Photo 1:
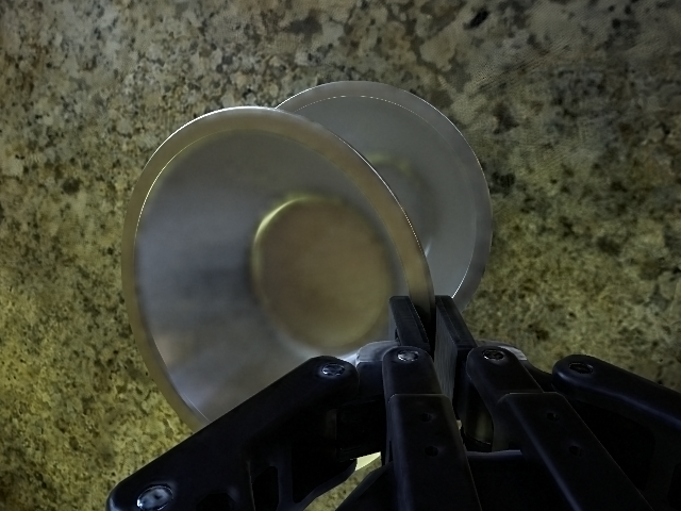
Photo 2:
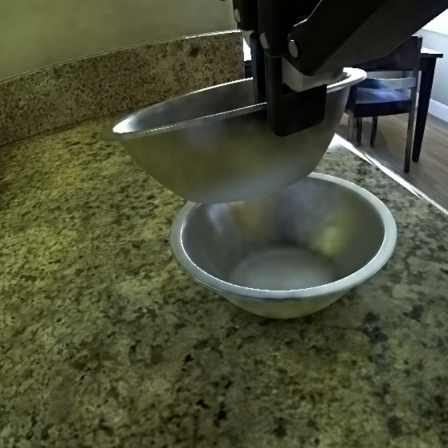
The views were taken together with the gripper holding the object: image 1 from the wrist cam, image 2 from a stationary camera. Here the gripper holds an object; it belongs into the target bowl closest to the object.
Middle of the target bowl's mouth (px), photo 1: [346, 225]
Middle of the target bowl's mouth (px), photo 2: [282, 220]
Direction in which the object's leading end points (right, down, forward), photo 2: [0.15, 0.83, 0.54]
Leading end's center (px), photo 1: [319, 275]
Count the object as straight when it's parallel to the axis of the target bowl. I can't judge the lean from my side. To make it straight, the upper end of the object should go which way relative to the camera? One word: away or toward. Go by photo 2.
toward
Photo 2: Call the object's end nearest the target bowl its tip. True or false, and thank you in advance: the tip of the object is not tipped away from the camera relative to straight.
True
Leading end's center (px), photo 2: [248, 177]
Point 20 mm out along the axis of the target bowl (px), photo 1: [333, 228]
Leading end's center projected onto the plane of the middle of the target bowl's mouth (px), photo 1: [342, 264]
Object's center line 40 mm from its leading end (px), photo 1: [264, 298]
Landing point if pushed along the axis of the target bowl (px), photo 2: [252, 228]
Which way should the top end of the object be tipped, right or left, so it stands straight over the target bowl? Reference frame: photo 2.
It should be tipped right.
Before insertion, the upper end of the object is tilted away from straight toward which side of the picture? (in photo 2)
Left
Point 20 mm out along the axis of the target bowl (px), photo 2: [282, 191]
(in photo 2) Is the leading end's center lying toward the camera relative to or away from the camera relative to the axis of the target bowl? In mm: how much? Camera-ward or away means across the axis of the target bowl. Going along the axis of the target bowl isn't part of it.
Toward, 7 mm
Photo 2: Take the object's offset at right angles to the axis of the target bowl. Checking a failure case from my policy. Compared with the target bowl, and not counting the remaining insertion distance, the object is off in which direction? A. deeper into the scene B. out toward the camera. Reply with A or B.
B
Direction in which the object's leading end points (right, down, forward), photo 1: [0.48, -0.19, 0.85]
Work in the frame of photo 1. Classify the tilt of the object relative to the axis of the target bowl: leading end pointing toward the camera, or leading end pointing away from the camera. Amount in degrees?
Toward, 13 degrees
